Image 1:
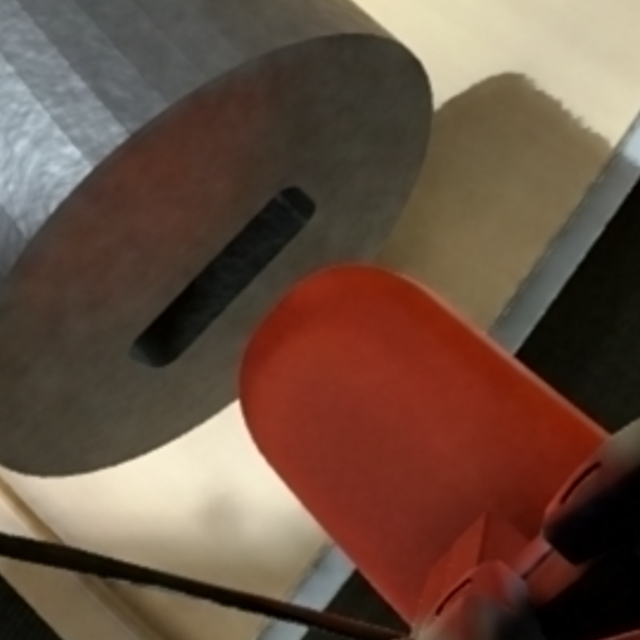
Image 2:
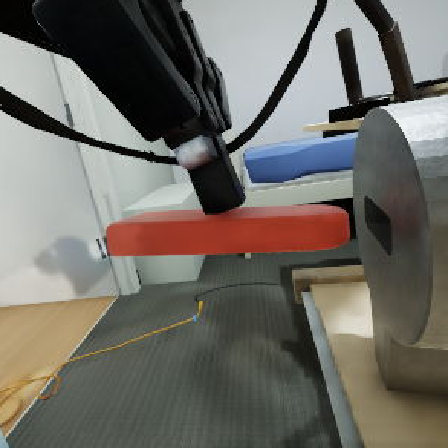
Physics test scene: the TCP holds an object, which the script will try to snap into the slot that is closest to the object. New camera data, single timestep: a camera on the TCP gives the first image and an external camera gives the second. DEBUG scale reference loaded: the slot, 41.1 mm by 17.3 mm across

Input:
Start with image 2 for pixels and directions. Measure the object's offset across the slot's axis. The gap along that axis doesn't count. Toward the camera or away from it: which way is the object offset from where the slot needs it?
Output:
Toward
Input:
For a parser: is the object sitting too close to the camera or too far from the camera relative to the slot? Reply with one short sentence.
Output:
It is too close to the camera.
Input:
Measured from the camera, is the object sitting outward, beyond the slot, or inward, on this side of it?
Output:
Inward
